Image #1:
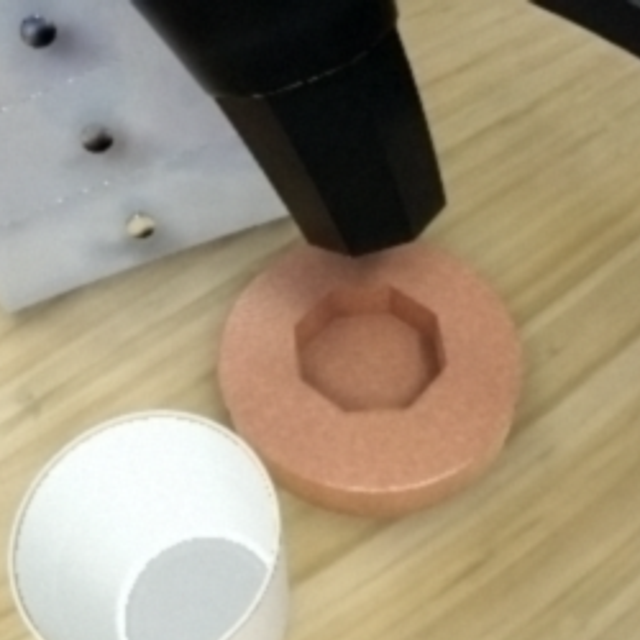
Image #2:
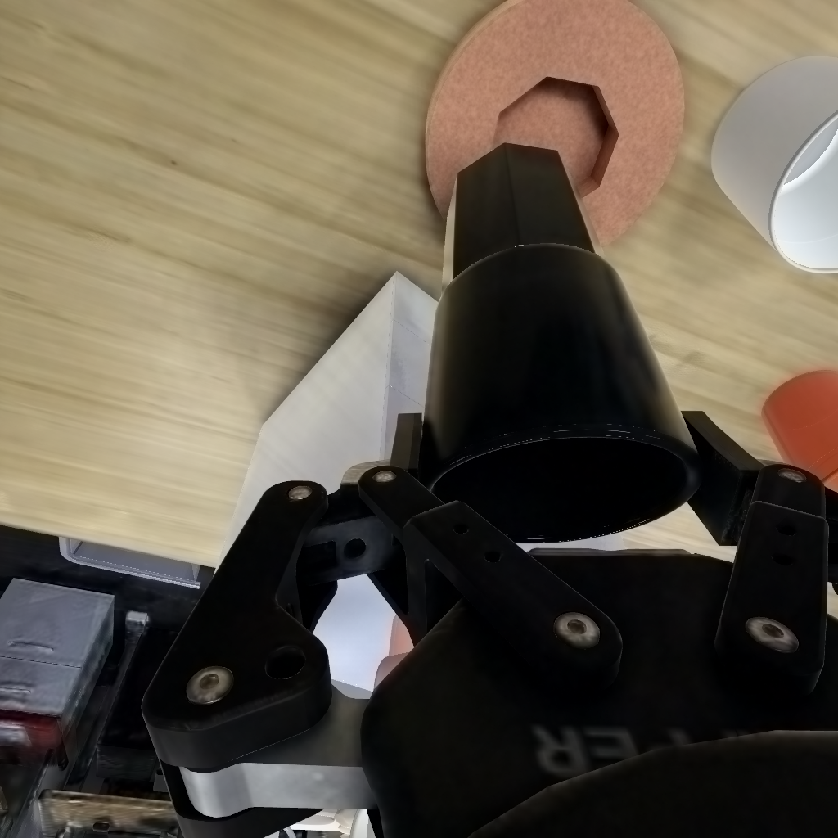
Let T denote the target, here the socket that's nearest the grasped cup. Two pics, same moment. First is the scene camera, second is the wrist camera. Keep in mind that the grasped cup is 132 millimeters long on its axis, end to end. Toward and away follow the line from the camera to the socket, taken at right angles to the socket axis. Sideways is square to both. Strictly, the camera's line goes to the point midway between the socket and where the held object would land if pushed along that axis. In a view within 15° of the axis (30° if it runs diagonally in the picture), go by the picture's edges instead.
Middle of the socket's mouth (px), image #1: [368, 344]
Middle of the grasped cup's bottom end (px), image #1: [373, 208]
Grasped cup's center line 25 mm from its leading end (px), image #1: [347, 146]
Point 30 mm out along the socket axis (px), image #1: [364, 290]
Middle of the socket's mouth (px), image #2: [551, 151]
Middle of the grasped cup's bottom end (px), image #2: [511, 203]
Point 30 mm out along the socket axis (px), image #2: [564, 172]
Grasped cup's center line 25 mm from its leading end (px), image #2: [516, 244]
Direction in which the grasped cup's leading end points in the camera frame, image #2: [0.00, -0.85, 0.53]
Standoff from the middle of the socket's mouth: 44.5 mm
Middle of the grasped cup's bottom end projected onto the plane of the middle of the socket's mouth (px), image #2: [499, 168]
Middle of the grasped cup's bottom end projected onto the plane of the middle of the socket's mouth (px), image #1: [381, 294]

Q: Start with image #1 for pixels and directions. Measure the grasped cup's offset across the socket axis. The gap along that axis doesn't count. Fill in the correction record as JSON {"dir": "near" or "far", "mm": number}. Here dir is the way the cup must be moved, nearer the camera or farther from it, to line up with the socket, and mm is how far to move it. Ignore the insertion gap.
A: {"dir": "near", "mm": 24.2}

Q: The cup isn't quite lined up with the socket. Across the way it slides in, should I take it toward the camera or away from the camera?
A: toward

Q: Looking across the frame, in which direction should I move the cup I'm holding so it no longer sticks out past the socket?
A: To the left.

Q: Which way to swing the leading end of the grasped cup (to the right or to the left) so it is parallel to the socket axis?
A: Left

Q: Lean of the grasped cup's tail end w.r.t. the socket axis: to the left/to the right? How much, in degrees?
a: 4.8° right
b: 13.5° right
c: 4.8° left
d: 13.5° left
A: d

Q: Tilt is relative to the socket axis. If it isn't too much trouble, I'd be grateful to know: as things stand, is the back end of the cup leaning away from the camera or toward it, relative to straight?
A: Away

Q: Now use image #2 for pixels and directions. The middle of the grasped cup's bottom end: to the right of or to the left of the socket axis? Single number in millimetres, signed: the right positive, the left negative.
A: -24.1

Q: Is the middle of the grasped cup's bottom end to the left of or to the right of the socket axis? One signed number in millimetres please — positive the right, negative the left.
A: -24.1

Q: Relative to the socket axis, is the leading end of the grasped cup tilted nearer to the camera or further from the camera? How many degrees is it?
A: 13.4° nearer

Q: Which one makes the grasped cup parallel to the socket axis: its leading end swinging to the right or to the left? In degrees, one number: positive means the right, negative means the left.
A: -8.6

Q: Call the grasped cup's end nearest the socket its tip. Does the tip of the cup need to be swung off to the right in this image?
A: No.
